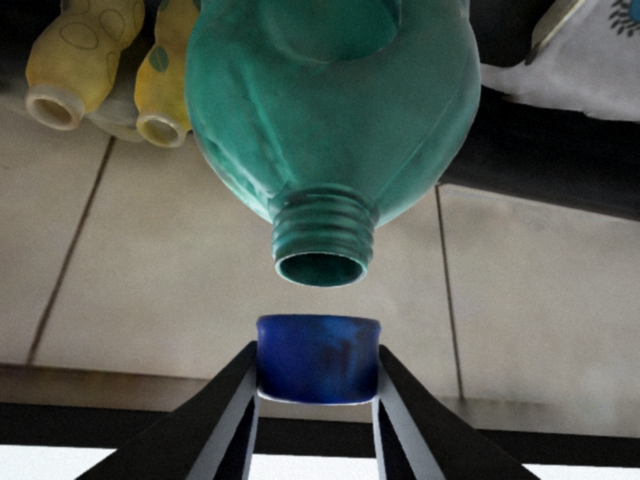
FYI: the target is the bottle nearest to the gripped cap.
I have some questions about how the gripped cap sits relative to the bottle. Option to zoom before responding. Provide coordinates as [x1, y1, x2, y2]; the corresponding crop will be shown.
[220, 220, 420, 420]
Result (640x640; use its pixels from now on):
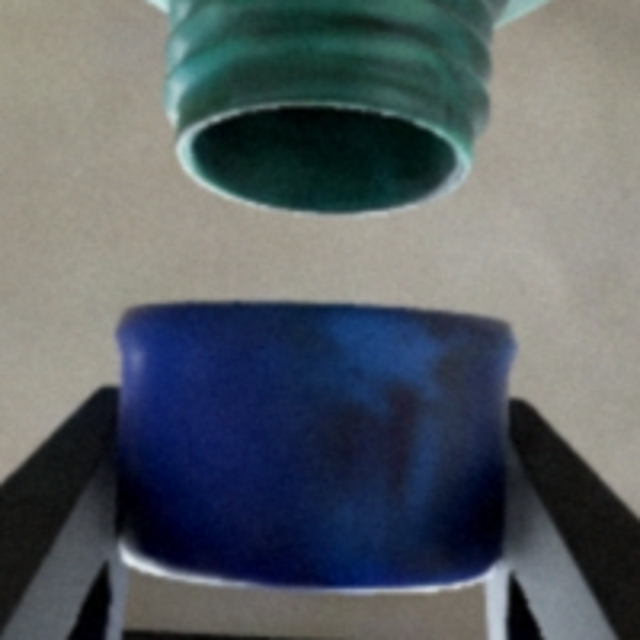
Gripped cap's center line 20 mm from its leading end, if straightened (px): [304, 564]
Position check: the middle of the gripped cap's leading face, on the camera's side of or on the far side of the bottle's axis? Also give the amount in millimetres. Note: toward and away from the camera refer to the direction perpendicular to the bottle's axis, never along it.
Far side, 2.4 mm
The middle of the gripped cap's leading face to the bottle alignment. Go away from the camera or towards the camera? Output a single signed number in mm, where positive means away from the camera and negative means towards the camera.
-2.4
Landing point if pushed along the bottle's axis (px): [324, 174]
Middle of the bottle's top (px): [323, 164]
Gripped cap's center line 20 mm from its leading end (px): [308, 564]
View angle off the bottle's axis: 67°
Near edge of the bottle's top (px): [326, 99]
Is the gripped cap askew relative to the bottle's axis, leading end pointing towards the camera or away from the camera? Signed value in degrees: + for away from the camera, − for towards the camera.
-11
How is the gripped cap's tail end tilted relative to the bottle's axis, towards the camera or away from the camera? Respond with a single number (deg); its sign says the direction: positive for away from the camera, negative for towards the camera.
11
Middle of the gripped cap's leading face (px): [317, 320]
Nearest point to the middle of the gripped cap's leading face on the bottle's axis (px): [316, 312]
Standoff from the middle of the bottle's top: 13.8 mm
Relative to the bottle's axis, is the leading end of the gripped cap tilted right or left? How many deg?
Left, 1°
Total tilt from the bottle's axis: 11°
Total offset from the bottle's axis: 2.4 mm
